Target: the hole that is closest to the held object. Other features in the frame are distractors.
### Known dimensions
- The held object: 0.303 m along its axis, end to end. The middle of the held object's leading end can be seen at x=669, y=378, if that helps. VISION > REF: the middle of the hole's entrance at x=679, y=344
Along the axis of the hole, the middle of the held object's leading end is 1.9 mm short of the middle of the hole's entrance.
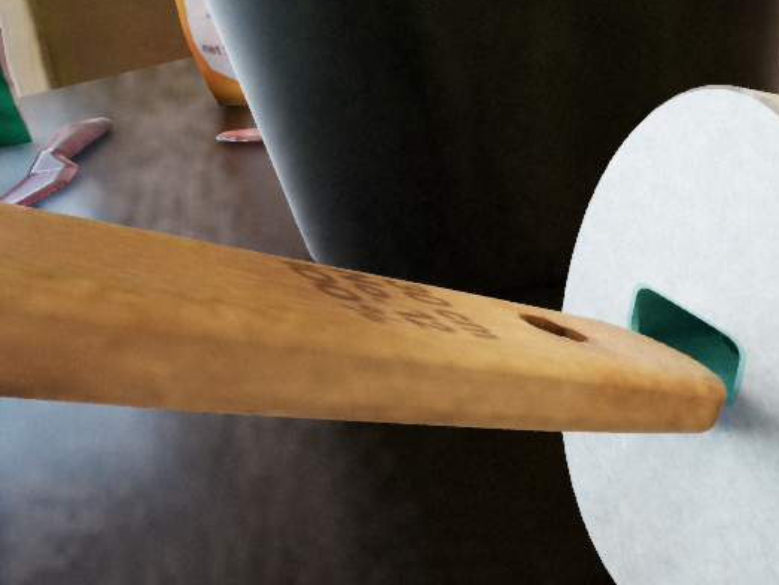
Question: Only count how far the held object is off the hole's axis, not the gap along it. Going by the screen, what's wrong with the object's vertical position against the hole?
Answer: It's low

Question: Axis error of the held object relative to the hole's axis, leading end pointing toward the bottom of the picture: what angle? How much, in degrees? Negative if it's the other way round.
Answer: 6.0

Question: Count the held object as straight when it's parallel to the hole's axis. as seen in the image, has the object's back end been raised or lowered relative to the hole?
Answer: it's been raised.

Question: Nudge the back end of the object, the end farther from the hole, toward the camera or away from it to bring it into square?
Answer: Away from it

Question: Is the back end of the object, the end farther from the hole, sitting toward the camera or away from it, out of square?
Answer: Toward the camera

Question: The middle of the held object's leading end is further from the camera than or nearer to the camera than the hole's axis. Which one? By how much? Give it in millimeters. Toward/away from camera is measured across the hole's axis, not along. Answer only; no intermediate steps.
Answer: nearer, 0.9 mm

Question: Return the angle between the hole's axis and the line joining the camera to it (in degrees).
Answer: 56.2°

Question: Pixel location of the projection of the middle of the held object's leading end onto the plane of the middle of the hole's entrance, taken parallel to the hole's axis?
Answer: x=683, y=378

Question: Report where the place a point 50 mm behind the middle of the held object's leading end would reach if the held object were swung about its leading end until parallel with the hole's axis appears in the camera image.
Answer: x=162, y=389
